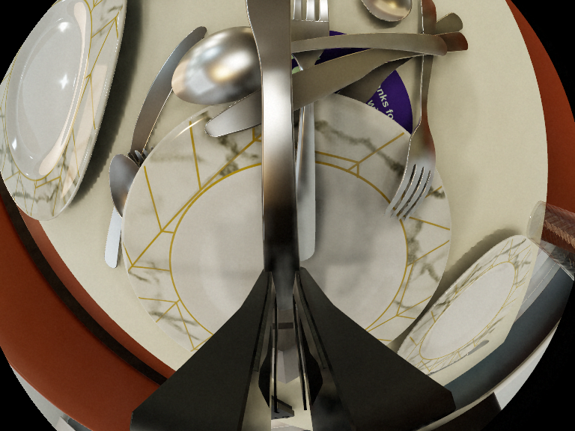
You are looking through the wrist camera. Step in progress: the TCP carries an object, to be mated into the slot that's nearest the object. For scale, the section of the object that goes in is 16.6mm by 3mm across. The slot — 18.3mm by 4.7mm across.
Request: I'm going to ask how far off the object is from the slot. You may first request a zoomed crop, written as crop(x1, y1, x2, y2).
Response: crop(220, 220, 360, 360)
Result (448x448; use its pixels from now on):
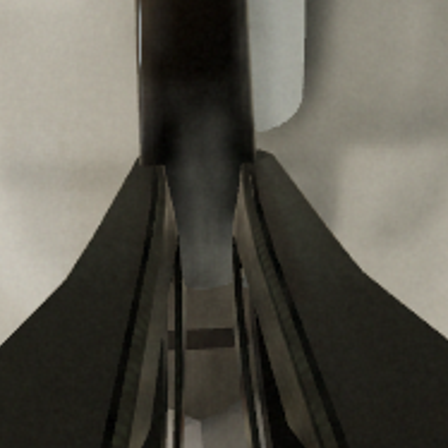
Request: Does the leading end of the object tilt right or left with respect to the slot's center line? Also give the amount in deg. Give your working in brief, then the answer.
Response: Leading end at [204, 282]
30 mm back along its center line: [196, 133]
If it were straight, that would be at [195, 127]
The difference has a component of 0.8 px right
At about 7.5 px/mm, that's 0.8 / 7.5 = 0.1 mm
Its tail end leans asin(0.1 / 30) = 0° that way
Answer: 0°
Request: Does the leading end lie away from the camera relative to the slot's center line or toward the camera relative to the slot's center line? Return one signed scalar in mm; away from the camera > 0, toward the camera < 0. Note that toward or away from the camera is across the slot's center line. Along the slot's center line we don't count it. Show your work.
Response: Leading end at [204, 282], slot at [196, 339]
Gap along the axis ≈ 15.7 mm
Pushed straight in, it lands at [208, 342]
Its miss has a component of 4.0 px toward the camera
Scale that way ≈ 4.32 px/mm
Offset = 4.0 / 4.32 = 0.9 mm
Answer: -0.9
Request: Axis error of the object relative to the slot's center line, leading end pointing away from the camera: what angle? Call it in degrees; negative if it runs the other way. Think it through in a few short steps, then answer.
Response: Leading end at [204, 282]
30 mm back along its center line: [196, 133]
If it were straight, that would be at [195, 127]
The difference has a component of 5.7 px toward the camera
At about 4.14 px/mm, that's 5.7 / 4.14 = 1.4 mm
Its tail end leans asin(1.4 / 30) = 3° that way, so its leading end points away from the camera
Answer: 3
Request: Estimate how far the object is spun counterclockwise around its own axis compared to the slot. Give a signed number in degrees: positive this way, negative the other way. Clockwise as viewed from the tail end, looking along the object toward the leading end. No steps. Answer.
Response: 0
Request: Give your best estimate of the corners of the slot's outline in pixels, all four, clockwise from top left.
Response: [143, 331], [248, 326], [250, 346], [143, 351]
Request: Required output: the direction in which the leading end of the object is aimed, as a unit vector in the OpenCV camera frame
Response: [0.03, 0.91, 0.42]
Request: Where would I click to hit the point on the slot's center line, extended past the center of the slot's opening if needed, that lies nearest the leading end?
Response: [191, 278]
